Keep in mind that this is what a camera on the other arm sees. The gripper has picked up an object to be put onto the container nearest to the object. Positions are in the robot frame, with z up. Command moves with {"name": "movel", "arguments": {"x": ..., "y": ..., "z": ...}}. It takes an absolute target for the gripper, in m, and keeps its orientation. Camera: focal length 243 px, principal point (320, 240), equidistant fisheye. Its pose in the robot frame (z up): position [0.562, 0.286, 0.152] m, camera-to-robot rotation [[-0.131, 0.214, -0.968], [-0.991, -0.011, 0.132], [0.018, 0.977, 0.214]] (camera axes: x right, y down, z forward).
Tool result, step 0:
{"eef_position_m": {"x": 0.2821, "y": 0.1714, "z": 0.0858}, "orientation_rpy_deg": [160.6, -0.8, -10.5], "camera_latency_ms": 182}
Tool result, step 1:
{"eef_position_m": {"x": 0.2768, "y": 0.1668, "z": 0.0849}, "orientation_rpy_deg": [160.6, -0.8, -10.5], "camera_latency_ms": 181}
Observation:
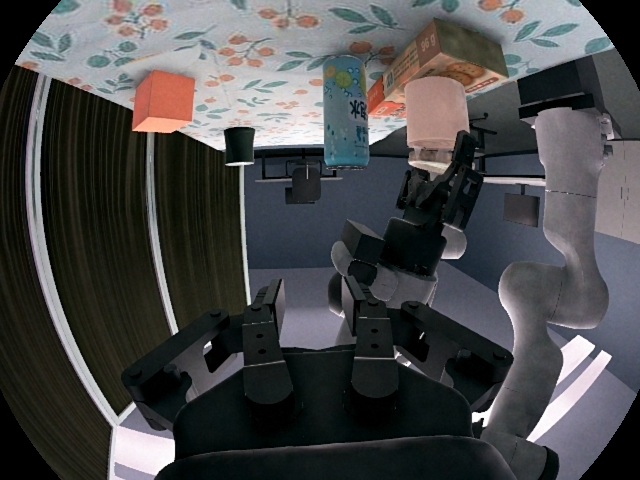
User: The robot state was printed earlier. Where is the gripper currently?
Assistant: {"x": 0.2768, "y": 0.1668, "z": 0.0849}

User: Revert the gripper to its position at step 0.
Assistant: {"name": "movel", "arguments": {"x": 0.2821, "y": 0.1714, "z": 0.0858}}
